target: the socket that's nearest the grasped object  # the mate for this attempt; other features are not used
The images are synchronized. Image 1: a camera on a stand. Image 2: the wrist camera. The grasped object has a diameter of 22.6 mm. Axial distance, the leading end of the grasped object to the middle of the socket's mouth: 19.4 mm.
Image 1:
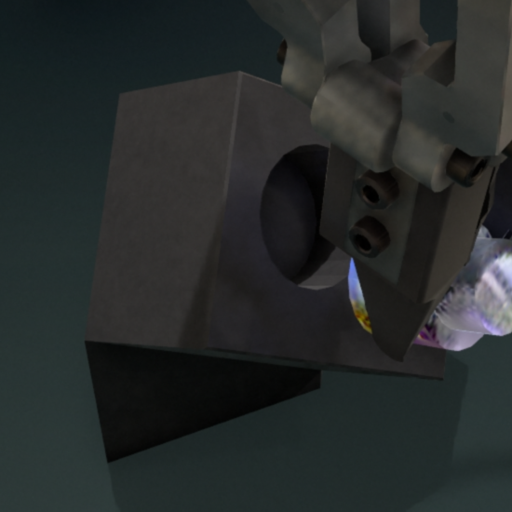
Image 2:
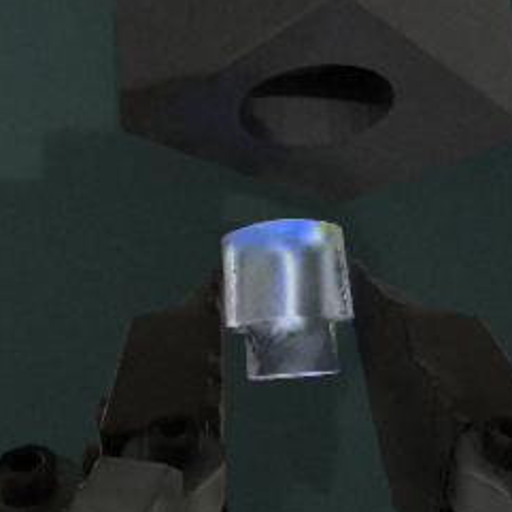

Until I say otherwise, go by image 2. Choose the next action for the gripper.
Tilt the grasped object's back end 5 degrees toward the camera, pivoting on its leading end. Shift the grasped object 8.2 mm right and 7.9 mm toward the camera. Then slide it straight in.

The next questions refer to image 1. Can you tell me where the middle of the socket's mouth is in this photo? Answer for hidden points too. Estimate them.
[316, 216]

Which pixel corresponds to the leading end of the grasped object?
[386, 276]

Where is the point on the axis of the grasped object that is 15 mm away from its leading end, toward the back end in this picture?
[452, 282]

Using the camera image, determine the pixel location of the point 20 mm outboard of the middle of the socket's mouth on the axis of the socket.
[391, 213]

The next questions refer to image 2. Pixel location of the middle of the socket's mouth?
[315, 109]

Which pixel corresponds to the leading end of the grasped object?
[281, 231]

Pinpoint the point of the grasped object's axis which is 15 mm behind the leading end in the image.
[288, 313]

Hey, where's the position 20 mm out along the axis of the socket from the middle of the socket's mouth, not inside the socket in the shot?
[327, 214]

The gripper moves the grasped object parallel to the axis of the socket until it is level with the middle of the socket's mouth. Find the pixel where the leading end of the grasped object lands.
[272, 135]

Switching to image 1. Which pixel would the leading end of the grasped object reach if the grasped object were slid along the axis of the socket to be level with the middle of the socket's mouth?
[314, 276]

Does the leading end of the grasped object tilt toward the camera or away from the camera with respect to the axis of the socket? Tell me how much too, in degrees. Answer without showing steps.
Toward, 3 degrees
